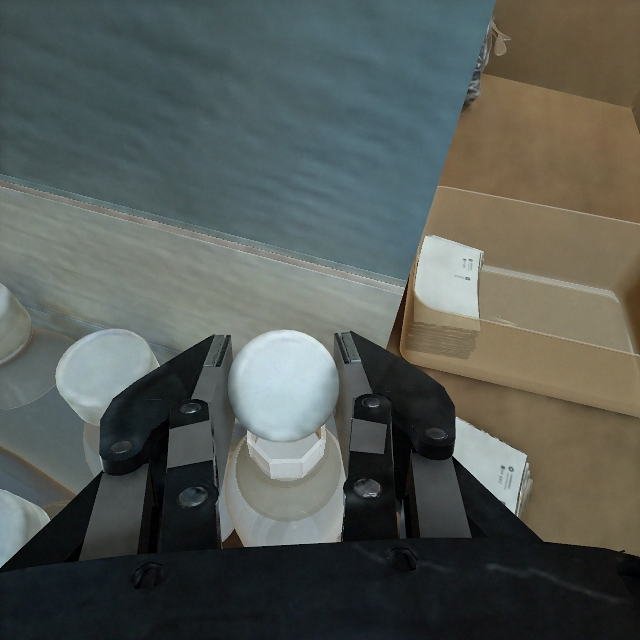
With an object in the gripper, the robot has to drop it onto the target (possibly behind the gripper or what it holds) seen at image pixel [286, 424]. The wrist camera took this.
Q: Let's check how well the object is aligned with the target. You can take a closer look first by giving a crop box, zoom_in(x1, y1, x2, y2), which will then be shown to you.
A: zoom_in(180, 330, 410, 560)
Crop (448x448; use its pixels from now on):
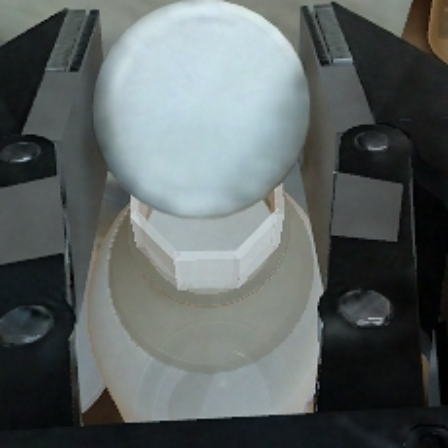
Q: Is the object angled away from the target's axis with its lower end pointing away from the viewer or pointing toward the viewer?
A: away
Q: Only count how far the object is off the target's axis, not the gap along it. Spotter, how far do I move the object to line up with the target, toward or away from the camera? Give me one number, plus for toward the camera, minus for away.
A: +7.2 mm
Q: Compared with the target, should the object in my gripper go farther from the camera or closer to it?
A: It should go closer to the camera.
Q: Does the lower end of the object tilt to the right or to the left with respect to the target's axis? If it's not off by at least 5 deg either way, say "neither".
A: neither
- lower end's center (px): [202, 117]
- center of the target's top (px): [207, 184]
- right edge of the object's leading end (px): [301, 112]
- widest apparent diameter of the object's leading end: 202 px
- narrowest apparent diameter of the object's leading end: 197 px
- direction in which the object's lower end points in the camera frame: [-0.08, 0.28, 0.96]
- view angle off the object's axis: 7 deg
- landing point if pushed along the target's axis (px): [203, 144]
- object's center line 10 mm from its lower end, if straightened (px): [201, 85]
